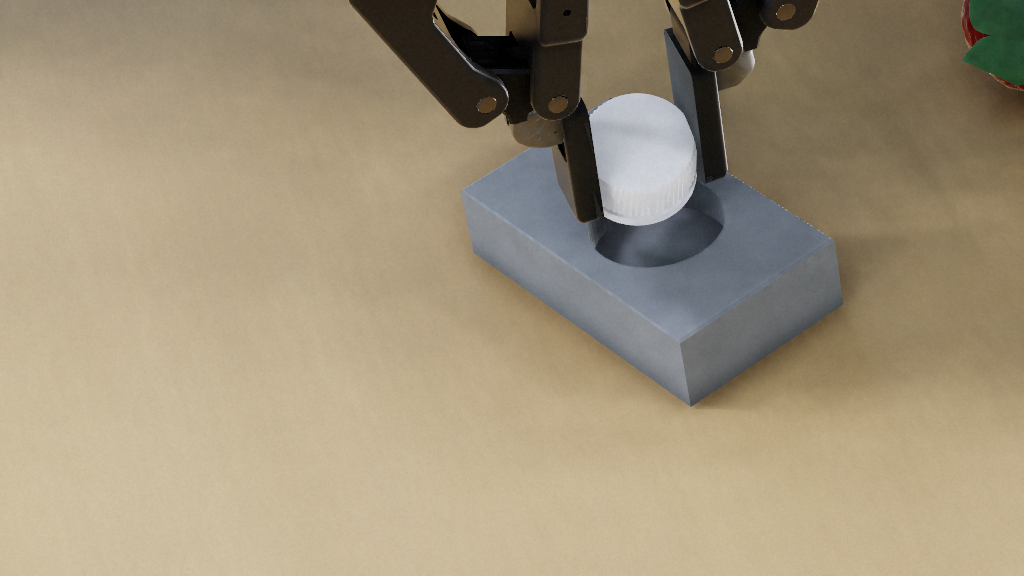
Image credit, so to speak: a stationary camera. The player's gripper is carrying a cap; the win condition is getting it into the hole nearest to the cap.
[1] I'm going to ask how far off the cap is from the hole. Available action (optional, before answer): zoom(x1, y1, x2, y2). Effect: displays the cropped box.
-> zoom(480, 30, 810, 360)
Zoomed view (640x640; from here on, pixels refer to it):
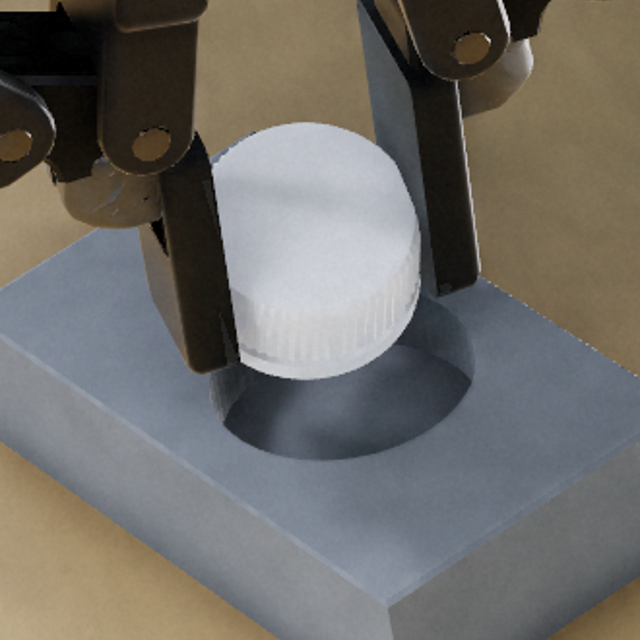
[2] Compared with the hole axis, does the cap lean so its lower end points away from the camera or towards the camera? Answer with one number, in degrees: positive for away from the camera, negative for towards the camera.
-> 24
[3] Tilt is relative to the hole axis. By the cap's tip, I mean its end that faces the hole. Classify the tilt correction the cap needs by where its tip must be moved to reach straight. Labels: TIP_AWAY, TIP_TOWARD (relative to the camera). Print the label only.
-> TIP_TOWARD
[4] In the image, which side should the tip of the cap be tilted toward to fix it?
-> Right
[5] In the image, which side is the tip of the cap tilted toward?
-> Left
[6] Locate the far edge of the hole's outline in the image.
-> (327, 288)
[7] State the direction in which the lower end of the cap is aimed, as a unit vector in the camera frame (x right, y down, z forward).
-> [0.01, 0.44, 0.90]
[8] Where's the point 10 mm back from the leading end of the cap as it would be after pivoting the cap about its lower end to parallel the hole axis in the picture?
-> (294, 219)
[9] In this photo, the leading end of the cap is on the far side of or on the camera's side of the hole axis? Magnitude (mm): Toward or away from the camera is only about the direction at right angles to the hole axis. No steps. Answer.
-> 7 mm to the far side
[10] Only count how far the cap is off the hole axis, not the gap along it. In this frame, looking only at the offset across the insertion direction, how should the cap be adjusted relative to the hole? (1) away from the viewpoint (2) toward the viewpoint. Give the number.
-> 2
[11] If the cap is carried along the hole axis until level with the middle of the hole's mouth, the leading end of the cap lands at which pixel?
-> (316, 343)
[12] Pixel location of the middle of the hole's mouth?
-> (341, 372)
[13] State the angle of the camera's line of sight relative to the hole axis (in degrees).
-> 51
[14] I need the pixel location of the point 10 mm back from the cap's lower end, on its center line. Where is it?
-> (305, 241)
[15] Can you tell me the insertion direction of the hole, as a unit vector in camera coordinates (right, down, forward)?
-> [0.16, 0.75, 0.64]
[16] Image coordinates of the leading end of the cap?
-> (304, 277)
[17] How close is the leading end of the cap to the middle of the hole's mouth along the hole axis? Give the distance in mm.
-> 12 mm
